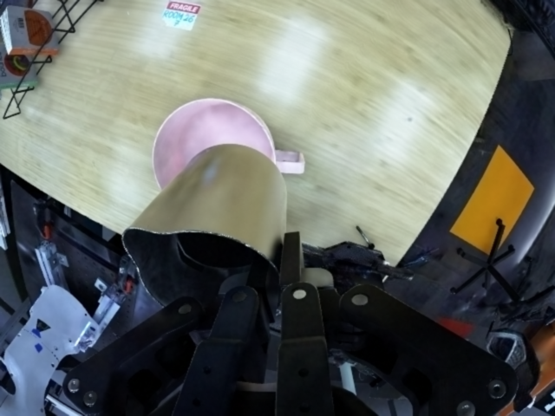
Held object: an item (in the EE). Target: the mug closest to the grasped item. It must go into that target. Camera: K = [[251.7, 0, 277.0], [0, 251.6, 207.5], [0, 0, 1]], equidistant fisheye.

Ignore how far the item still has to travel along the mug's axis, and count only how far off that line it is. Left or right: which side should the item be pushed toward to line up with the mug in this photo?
left

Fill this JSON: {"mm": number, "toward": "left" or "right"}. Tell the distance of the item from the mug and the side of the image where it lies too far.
{"mm": 33.3, "toward": "right"}

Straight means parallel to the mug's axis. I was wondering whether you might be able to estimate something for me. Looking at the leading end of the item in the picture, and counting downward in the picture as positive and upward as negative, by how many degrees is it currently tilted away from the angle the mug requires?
-9°

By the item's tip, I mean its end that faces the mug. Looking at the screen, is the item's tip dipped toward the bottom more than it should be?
No

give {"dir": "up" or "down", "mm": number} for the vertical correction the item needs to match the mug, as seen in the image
{"dir": "up", "mm": 4.9}

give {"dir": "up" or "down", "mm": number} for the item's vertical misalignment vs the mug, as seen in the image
{"dir": "down", "mm": 4.9}
